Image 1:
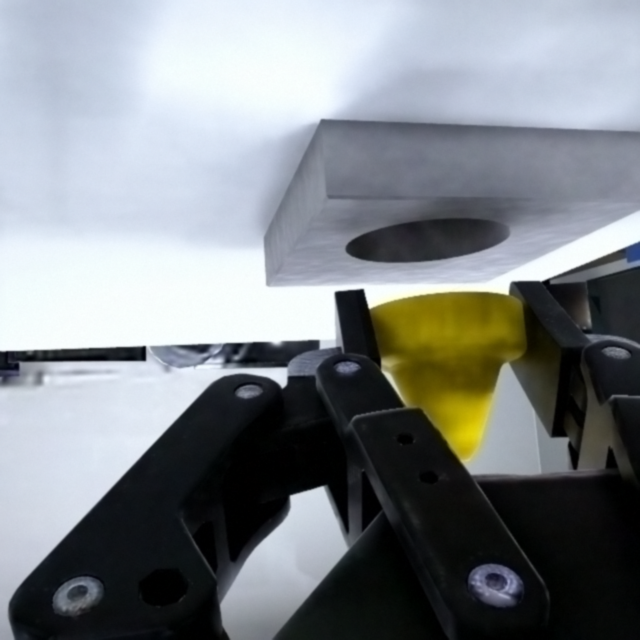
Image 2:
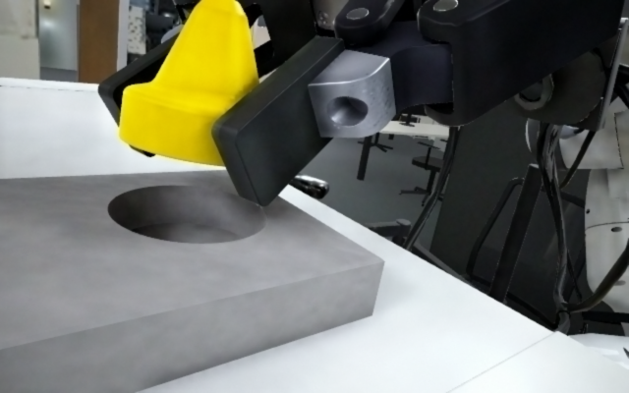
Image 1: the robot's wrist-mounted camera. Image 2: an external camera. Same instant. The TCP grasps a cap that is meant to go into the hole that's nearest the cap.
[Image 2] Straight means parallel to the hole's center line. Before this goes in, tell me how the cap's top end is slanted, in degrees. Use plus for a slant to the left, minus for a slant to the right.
-2.9°
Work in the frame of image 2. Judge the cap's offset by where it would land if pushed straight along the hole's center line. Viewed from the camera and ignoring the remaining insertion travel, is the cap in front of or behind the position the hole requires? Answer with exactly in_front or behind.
in_front
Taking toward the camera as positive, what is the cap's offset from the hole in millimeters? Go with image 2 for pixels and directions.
1.3 mm
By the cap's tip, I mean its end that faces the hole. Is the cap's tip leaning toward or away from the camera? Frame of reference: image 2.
It's leaning toward the camera.
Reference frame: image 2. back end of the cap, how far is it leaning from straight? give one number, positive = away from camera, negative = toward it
+3.6°
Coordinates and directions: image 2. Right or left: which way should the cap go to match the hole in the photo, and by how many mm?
Left, 1.1 mm
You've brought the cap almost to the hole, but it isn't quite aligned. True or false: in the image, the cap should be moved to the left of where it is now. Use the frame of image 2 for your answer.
True
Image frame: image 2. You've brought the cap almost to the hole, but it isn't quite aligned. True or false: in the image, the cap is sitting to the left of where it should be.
False
